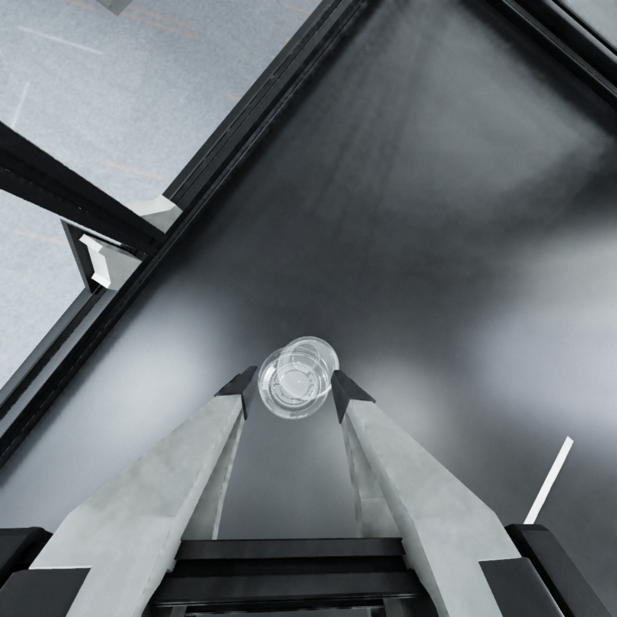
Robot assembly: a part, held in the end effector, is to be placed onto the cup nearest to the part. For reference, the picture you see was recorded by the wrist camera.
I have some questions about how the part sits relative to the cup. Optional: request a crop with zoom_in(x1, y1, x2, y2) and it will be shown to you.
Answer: zoom_in(220, 320, 390, 490)
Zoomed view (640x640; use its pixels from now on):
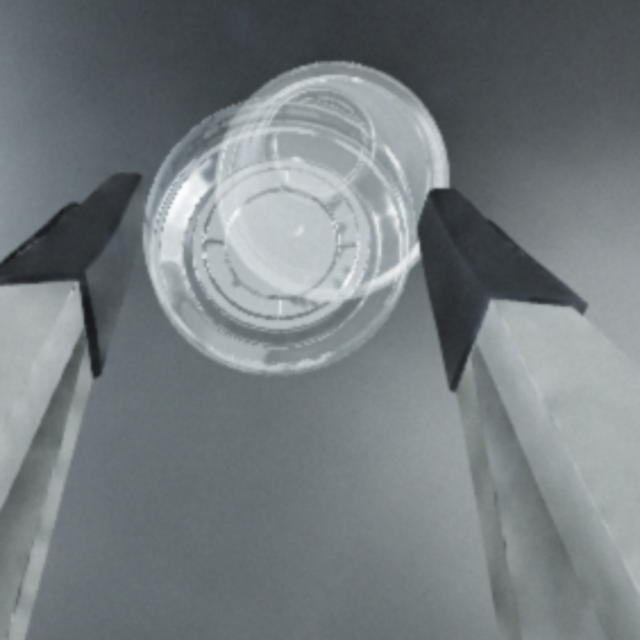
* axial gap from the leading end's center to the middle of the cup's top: 6.8 mm
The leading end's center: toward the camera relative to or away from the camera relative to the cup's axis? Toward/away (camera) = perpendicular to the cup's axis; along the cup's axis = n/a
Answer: away
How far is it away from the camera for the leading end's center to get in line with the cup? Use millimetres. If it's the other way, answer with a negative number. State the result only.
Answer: -4.2
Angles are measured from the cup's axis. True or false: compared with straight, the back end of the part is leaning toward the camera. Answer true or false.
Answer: false
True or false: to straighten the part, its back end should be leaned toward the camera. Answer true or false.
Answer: true
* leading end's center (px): [281, 231]
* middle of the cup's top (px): [334, 181]
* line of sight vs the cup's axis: 15°
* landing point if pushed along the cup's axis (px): [280, 219]
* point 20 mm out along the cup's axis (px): [346, 213]
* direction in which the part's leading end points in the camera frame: [-0.07, -0.07, 0.99]
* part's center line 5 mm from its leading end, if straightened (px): [281, 241]
